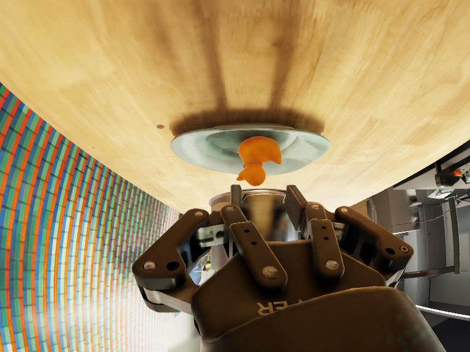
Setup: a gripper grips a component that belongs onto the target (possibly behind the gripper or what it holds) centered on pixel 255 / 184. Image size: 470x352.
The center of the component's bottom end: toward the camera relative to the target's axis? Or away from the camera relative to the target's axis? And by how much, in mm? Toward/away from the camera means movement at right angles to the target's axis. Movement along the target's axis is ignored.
Can't tell exactly from this view: probably between 14.0 mm toward and 2.0 mm away. A closer look or another angle would help.
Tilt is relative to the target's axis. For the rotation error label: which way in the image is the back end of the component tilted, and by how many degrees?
Right, 2°
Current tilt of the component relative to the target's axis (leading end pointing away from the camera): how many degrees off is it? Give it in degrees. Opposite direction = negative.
3
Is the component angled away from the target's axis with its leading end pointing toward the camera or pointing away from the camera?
away
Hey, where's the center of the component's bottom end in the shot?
(255, 202)
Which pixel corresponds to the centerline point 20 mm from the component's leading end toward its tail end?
(255, 221)
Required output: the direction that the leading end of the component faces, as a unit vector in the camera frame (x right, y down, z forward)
[-0.01, -0.92, 0.38]
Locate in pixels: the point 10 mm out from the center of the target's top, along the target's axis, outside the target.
(255, 193)
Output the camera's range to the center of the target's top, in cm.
22.9 cm
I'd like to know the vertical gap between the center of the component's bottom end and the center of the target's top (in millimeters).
19.9 mm
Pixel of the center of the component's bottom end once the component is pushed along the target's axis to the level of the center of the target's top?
(254, 184)
